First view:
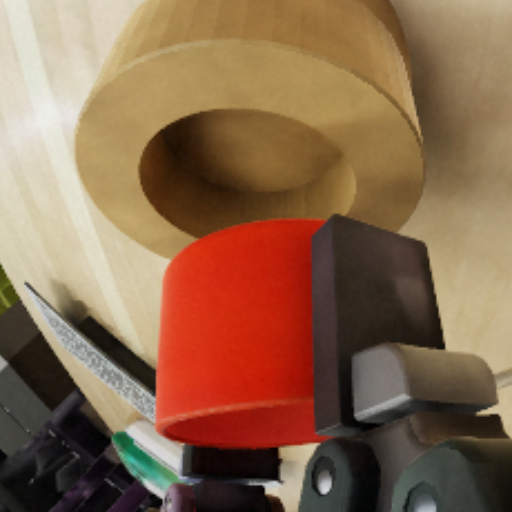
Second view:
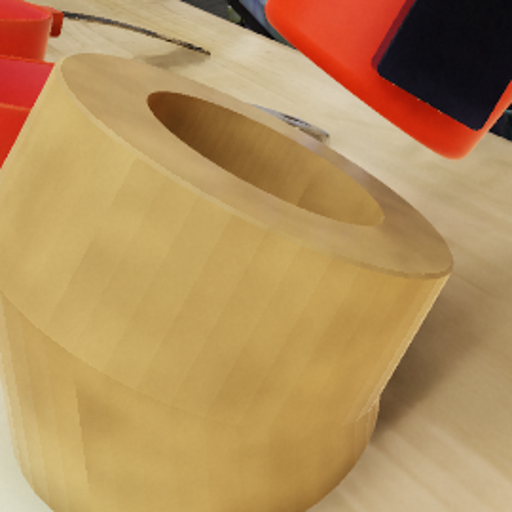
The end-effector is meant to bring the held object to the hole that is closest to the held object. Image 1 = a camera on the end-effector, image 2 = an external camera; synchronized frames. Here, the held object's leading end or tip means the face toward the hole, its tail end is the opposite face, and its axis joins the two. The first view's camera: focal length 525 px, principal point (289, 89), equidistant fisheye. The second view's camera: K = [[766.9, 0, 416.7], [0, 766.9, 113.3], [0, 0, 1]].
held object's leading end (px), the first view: (277, 273)
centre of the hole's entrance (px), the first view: (245, 190)
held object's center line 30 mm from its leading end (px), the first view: (292, 403)
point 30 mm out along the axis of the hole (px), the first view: (234, 301)
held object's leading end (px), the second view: (359, 90)
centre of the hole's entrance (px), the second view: (270, 155)
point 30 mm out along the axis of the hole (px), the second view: (341, 26)
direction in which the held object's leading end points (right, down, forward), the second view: [-0.61, 0.79, 0.03]
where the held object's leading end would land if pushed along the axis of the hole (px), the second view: (312, 175)
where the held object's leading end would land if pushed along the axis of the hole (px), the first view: (281, 203)

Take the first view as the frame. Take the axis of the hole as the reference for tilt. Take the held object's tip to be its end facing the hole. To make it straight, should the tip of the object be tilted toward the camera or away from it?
The tip should be tilted 4° away from the camera.

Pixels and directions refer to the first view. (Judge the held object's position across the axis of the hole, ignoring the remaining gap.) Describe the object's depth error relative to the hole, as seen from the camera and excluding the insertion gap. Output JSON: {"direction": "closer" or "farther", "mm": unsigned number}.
{"direction": "farther", "mm": 3.8}

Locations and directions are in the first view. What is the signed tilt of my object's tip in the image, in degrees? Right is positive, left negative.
-8°

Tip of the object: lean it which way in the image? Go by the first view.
Right
